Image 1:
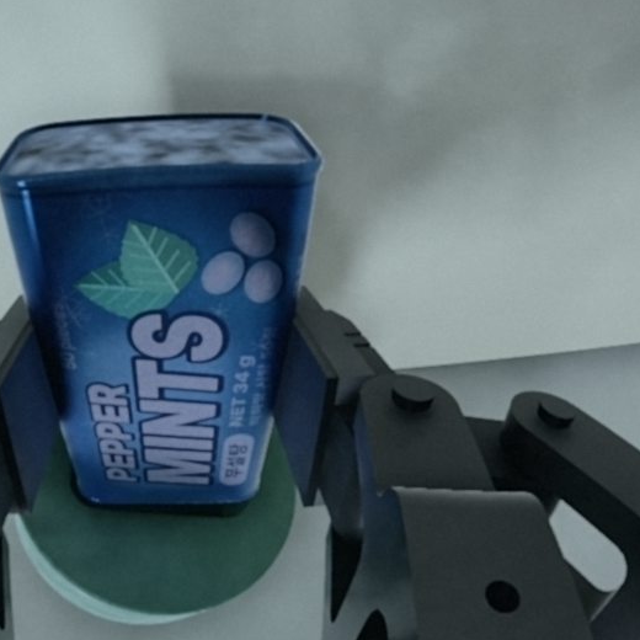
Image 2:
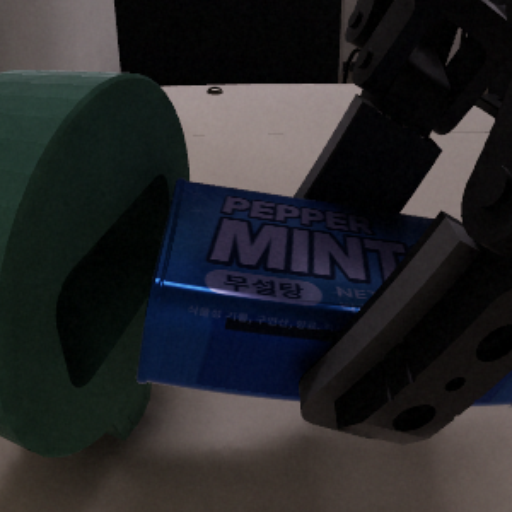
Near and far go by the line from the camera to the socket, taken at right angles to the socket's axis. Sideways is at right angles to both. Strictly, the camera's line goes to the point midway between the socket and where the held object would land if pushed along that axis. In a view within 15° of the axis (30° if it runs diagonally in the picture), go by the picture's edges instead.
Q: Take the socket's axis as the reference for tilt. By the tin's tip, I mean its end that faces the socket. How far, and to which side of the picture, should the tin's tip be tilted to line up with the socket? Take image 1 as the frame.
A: 17° to the left
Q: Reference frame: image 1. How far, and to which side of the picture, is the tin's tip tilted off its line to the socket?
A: 17° to the right
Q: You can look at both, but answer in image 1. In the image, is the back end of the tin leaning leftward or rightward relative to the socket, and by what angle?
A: Leftward, 17°
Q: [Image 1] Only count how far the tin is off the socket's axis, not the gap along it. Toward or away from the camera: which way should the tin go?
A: Away from the camera
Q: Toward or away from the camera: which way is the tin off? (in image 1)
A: Toward the camera
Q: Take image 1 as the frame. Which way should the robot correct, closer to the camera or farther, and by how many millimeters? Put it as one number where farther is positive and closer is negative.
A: +2.2 mm
